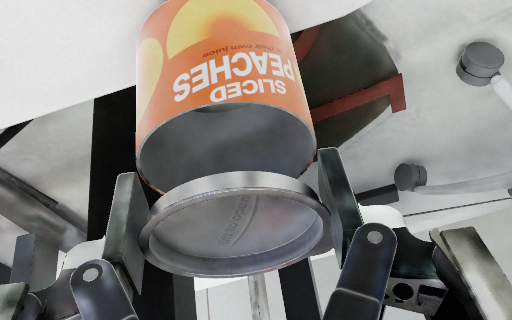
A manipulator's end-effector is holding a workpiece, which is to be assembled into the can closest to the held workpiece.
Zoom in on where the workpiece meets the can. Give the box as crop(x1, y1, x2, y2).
crop(60, 0, 360, 300)
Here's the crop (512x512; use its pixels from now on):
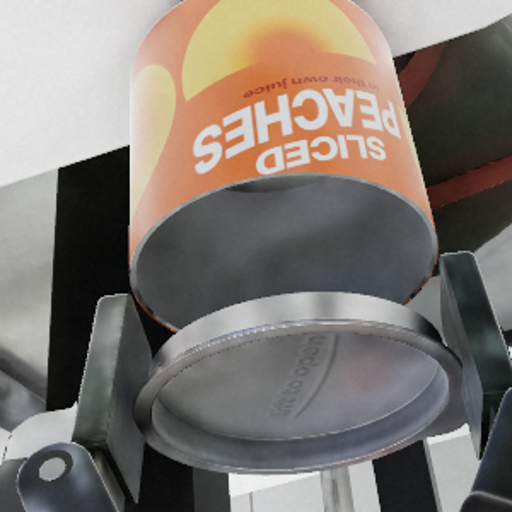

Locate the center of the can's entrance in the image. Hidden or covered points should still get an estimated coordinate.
[287, 271]

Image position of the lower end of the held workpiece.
[299, 375]

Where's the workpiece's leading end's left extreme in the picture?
[151, 392]

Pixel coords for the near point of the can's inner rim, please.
[275, 174]

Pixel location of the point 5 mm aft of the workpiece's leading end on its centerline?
[301, 397]

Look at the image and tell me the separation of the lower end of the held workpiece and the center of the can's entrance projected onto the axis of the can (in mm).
19.6 mm

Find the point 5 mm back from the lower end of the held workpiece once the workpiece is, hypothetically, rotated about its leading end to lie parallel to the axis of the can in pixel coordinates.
[301, 397]

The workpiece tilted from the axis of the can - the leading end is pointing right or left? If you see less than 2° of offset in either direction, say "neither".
neither

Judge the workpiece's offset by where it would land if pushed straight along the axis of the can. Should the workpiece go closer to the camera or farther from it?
Closer

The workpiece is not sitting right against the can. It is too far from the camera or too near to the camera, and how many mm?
Too far from the camera, by 9.0 mm.

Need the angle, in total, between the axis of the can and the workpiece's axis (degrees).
1°
